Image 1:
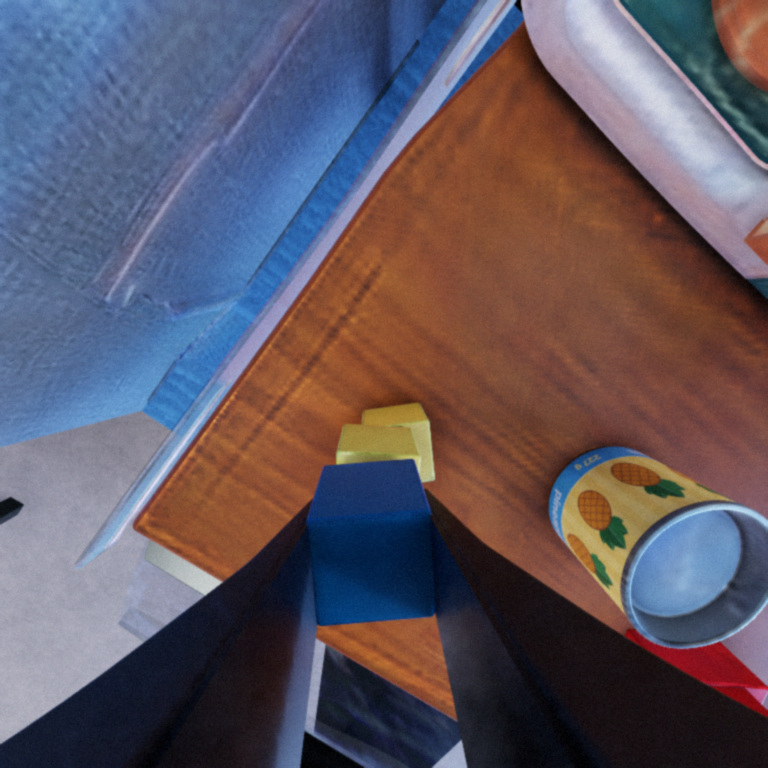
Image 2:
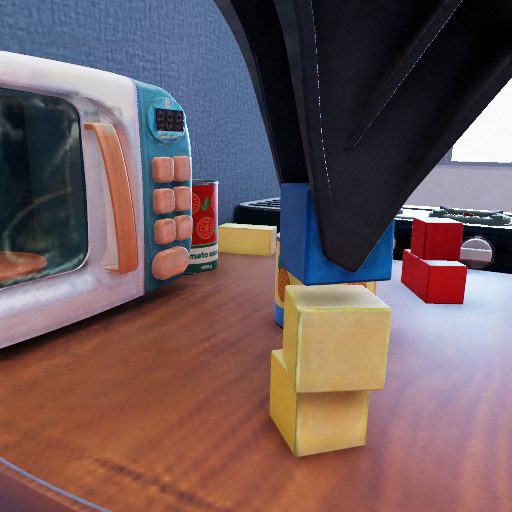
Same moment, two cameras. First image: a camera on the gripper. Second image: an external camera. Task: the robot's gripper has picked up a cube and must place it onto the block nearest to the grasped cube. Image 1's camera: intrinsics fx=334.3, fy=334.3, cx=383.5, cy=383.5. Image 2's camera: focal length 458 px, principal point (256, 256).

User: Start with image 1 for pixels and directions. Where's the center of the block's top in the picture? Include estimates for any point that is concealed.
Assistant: (377, 494)
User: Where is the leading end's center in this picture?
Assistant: (372, 504)
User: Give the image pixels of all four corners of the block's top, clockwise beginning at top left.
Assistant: (335, 451), (421, 453), (415, 534), (334, 533)
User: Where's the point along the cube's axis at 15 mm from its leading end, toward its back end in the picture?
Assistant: (372, 533)
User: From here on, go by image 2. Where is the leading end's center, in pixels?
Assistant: (332, 272)
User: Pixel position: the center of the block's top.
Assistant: (333, 295)
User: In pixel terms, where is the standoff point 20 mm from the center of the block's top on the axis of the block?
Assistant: (337, 239)
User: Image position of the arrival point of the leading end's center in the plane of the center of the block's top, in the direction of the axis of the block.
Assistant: (330, 297)
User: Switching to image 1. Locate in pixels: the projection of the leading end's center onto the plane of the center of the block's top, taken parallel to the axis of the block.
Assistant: (371, 489)
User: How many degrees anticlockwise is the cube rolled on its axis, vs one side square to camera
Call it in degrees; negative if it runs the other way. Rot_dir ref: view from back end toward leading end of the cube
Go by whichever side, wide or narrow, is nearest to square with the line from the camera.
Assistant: 3
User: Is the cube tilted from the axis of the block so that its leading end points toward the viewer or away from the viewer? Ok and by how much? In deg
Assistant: 1° away
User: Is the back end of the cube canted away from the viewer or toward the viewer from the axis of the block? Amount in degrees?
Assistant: 1° toward
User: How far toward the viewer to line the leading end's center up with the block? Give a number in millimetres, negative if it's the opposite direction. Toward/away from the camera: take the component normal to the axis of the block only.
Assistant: -2
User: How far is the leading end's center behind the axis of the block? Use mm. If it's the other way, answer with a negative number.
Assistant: -2
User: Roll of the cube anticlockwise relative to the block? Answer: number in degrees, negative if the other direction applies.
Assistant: 6
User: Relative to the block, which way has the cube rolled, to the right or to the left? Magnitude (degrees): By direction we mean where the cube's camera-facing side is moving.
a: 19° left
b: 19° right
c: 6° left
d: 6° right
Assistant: c
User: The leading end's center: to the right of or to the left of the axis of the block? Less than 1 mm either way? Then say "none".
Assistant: Left
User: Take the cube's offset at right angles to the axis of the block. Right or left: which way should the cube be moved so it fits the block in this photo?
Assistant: right
